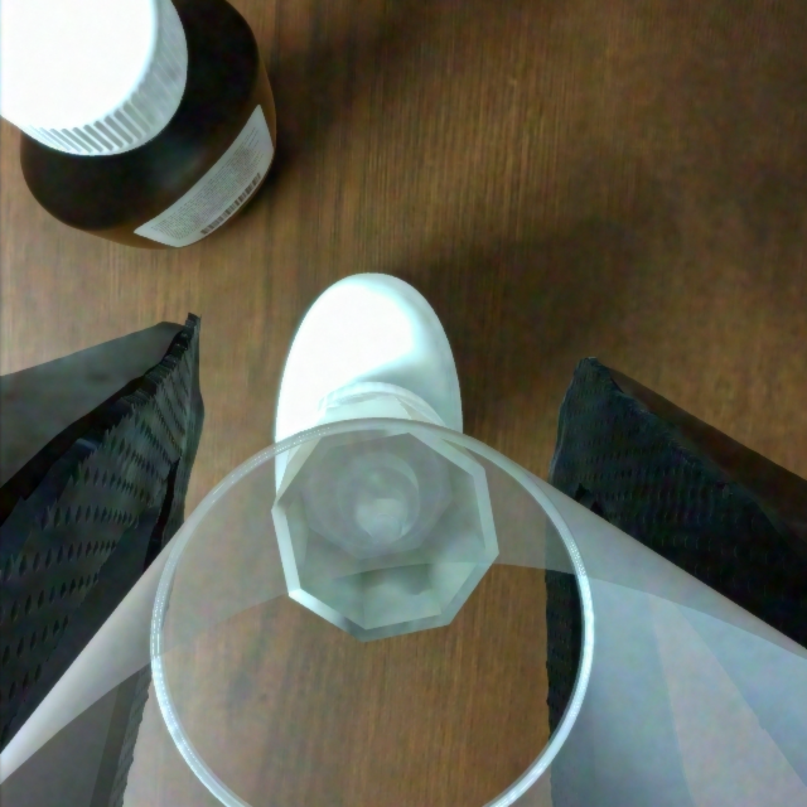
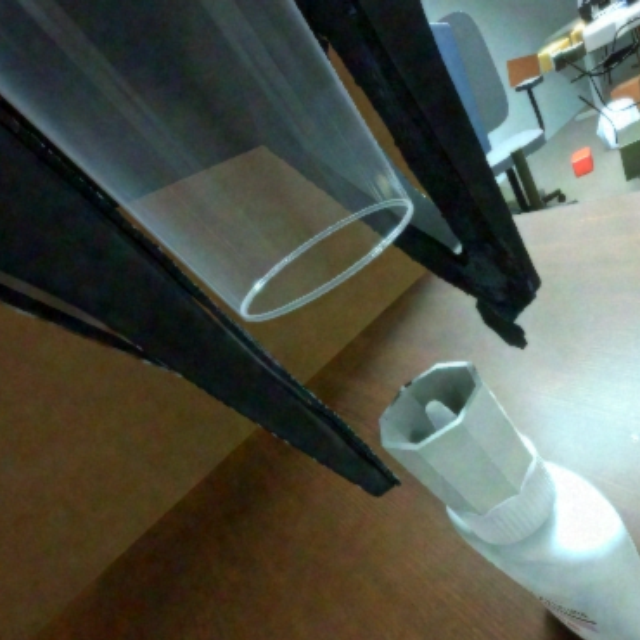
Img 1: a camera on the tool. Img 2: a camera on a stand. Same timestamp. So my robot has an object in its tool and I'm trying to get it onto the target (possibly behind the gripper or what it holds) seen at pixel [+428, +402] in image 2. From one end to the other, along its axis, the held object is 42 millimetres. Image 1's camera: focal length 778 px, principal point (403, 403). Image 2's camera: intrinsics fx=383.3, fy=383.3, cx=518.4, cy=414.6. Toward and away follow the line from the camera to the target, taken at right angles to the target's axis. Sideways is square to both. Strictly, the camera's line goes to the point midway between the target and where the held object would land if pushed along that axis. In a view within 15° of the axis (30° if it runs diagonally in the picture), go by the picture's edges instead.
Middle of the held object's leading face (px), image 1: (378, 638)
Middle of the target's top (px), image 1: (387, 532)
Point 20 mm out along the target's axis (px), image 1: (401, 596)
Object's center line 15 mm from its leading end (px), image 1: (396, 745)
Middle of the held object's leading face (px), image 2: (328, 256)
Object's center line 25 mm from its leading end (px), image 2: (166, 54)
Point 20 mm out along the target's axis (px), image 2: (363, 326)
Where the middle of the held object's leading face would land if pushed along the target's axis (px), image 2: (439, 393)
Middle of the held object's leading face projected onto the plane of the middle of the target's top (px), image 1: (363, 520)
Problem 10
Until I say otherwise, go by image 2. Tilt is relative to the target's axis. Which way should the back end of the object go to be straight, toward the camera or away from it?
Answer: Away from the camera, by 3°.
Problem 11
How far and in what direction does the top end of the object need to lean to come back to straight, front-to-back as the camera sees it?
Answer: 3° away from the camera
